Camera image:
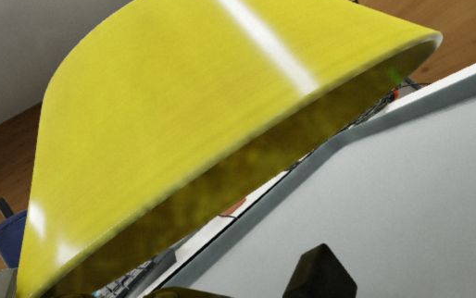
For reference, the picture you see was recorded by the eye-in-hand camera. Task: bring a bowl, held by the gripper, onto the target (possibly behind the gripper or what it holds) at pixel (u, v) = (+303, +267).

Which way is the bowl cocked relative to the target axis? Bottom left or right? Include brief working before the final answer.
Bottom at [253, 180]
50 mm back along its center line: [193, 86]
If it were straight, that would be at [183, 86]
The difference has a component of 8.0 px right
At about 2.24 px/mm, that's 8.0 / 2.24 = 3.6 mm
Its tail end leans asin(3.6 / 50) = 4° that way, so its bottom points left
Final answer: Left
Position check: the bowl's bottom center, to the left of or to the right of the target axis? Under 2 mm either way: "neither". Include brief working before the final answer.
Bottom at [253, 180], target at [303, 267]
Gap along the axis ≈ 39.6 mm
Pushed straight on, it lands at [313, 262]
Its miss has a component of 11.1 px right
Scale that way ≈ 2.52 px/mm
Offset = 11.1 / 2.52 = 4.4 mm
Final answer: Right
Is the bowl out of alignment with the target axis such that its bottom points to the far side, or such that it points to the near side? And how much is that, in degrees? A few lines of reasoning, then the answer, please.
If it were straight, the bowl would be seen about 85° from end-on
It's seen about 94° from end-on
Its tail end leans 94 - 85 = 9° to the far side, so its bottom points to the near side
Final answer: Near side, 9 degrees
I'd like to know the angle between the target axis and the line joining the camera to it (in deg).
71 degrees
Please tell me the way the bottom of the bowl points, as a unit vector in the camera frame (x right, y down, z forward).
[0.54, 0.78, -0.32]
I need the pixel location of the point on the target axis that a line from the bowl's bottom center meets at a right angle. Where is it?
[244, 186]
